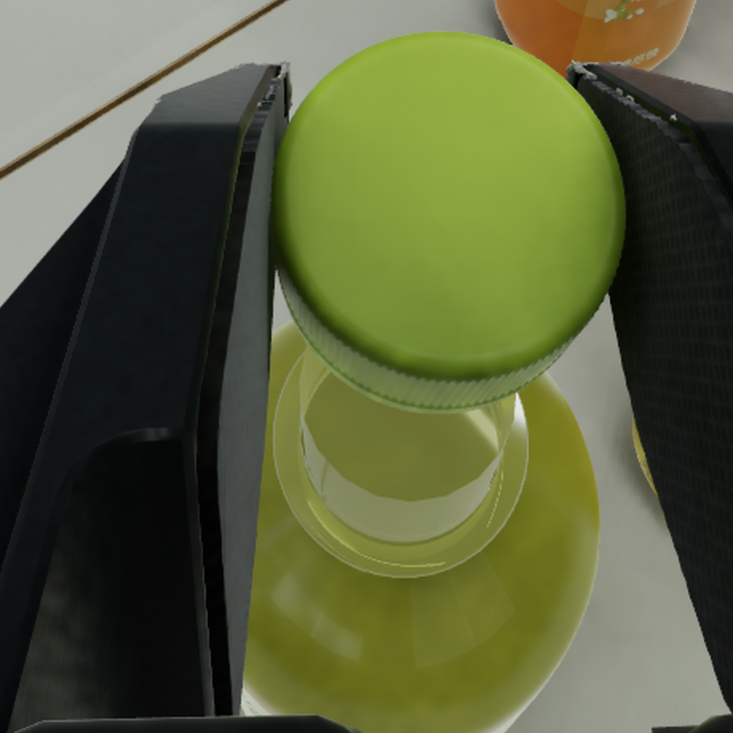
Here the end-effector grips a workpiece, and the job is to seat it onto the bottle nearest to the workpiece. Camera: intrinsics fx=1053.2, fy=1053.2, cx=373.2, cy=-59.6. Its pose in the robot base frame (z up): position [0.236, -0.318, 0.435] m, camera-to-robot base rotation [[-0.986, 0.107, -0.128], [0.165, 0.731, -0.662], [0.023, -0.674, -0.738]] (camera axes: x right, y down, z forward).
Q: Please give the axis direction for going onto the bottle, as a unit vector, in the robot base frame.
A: [0.00, 0.00, -1.00]
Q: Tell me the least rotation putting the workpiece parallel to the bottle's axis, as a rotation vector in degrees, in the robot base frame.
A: [11, -2, 0]
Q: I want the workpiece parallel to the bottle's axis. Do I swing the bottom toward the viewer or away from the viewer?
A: Toward
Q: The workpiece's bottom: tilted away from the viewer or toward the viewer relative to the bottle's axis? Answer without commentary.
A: Away
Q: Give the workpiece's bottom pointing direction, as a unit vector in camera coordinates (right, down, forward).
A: [-0.03, 0.51, 0.86]
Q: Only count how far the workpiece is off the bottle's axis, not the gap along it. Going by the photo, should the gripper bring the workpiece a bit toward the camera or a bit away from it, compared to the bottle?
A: A bit toward the camera, 3 mm.
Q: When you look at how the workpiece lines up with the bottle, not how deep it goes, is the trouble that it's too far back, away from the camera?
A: Yes
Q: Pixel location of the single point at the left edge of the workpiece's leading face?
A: (281, 220)
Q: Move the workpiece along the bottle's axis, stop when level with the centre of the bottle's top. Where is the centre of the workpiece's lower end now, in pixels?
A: (417, 355)
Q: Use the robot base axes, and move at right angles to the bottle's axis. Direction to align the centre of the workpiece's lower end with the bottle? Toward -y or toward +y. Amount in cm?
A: +y, 0.3 cm
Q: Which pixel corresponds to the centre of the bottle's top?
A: (408, 382)
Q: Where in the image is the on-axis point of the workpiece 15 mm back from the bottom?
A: (446, 198)
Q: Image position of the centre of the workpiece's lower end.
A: (433, 246)
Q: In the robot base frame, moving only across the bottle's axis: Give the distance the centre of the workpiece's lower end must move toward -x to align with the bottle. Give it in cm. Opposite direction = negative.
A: -0.2
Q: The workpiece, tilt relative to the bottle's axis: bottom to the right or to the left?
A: Left
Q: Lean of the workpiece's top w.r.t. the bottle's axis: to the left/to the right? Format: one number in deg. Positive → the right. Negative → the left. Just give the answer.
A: 2.1
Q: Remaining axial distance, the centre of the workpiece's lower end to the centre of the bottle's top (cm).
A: 2.7 cm
